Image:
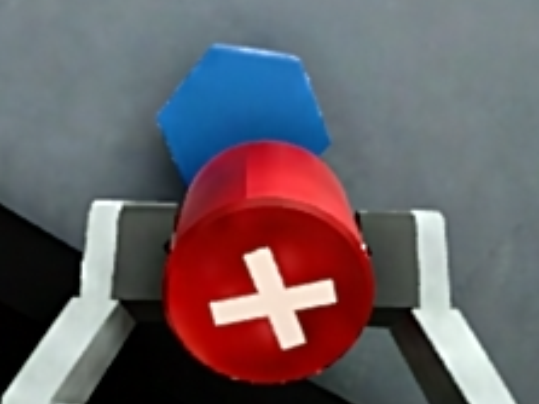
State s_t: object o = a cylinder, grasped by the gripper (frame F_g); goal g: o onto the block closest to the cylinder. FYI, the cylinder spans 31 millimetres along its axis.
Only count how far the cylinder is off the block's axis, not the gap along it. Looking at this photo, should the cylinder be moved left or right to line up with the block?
It should be moved left.
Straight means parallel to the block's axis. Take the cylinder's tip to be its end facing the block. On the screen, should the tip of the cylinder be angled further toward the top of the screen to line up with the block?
No
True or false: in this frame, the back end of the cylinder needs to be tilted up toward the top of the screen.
True
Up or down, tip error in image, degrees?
Up 5°
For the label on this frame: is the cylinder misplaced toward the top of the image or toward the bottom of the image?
Bottom
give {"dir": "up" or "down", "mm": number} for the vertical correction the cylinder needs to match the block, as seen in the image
{"dir": "up", "mm": 16.6}
